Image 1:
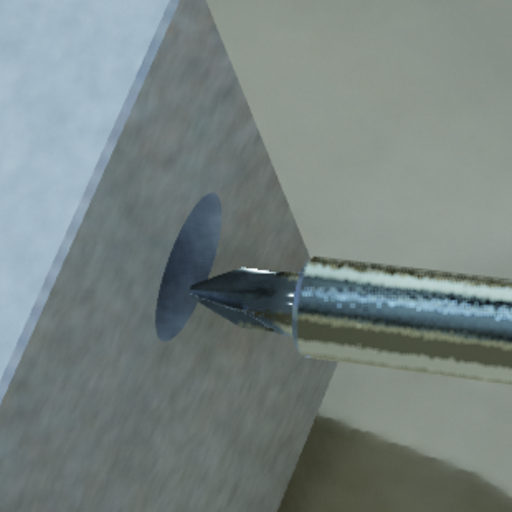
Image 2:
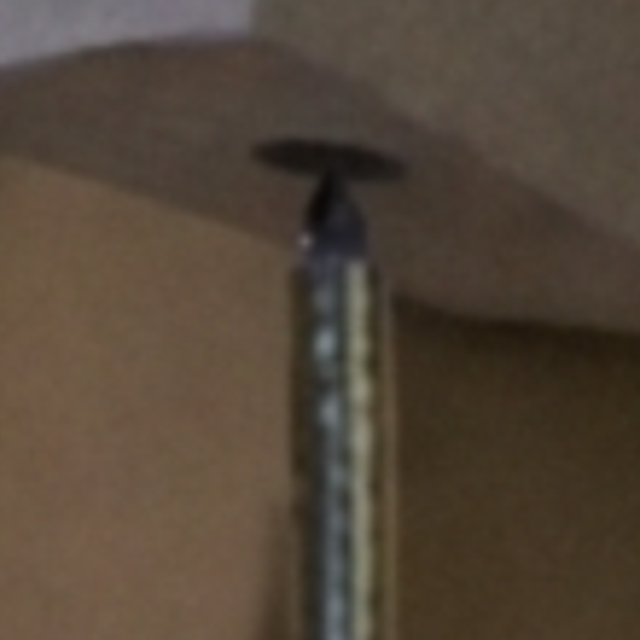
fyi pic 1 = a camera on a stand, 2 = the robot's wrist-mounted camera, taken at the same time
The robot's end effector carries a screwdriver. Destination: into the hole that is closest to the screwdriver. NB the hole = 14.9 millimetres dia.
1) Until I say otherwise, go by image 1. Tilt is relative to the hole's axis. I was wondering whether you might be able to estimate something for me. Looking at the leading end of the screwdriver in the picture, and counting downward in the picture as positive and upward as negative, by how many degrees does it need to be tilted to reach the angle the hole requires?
-12°

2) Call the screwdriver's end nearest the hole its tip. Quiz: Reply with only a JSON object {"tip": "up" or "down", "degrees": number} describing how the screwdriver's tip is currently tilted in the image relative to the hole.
{"tip": "down", "degrees": 12}

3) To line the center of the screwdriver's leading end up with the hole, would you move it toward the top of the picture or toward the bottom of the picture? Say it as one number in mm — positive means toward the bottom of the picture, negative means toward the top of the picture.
-2.1

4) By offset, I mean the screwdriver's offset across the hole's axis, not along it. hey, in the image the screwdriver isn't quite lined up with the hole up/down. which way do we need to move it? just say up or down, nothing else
up

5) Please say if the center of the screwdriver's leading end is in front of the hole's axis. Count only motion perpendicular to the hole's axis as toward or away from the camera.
No

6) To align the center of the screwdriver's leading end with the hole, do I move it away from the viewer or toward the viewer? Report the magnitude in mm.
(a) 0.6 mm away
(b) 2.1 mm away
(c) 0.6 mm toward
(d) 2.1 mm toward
d

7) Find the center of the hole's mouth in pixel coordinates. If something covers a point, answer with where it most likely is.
(189, 267)

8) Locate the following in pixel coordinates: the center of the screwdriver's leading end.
(190, 291)

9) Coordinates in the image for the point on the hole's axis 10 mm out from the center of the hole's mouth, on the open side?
(288, 303)

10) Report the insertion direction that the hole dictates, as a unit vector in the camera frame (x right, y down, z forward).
[-0.85, -0.29, 0.44]

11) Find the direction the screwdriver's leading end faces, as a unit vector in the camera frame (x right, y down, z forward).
[-0.89, -0.08, 0.45]

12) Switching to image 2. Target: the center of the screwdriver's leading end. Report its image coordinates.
(333, 172)

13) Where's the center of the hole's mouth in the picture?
(331, 162)

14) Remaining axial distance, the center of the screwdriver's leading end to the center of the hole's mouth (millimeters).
0.3 mm

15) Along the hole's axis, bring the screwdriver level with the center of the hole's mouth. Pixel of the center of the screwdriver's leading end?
(333, 169)

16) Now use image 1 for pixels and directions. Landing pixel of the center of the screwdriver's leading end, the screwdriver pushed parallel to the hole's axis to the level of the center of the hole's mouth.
(187, 290)
